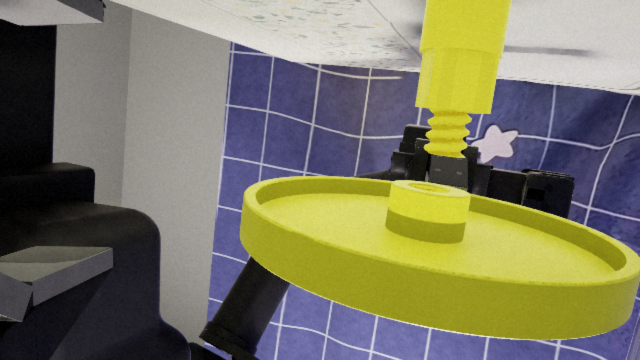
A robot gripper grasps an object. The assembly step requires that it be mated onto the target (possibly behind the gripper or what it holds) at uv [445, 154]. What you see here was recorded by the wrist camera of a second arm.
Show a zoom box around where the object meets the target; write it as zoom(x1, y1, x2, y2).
zoom(350, 140, 510, 300)
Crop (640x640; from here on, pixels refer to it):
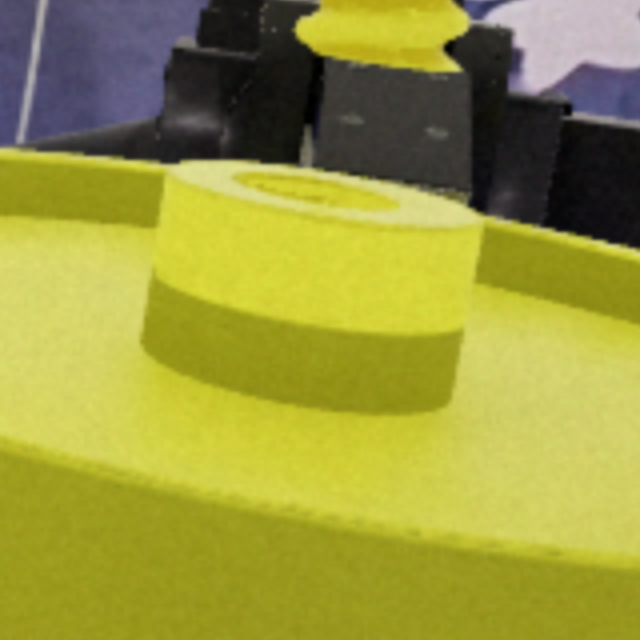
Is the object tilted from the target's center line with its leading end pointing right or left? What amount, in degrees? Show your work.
Leading end at (322, 191)
30 mm back along its center line: (286, 409)
If it were straight, that would be at (289, 410)
The difference has a component of 2.8 px left
At about 7.64 px/mm, that's 2.8 / 7.64 = 0.4 mm
Its rear end leans asin(0.4 / 30) = 1° that way, so its leading end points right
=> right, 1 degree
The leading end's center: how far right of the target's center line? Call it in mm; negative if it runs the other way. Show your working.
Leading end at (322, 191), target at (382, 59)
Gap along the axis ≈ 17.8 mm
Pushed straight on, it lands at (343, 58)
Its miss has a component of 38.9 px left
Scale that way ≈ 7.8 px/mm
Offset = 38.9 / 7.8 = 5.0 mm
=> -5.0
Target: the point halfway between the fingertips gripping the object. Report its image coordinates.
(374, 268)
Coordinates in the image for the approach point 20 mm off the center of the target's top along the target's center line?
(359, 206)
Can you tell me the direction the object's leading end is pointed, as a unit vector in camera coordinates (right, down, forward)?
[0.13, -0.98, -0.16]
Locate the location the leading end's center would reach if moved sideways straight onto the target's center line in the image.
(362, 190)
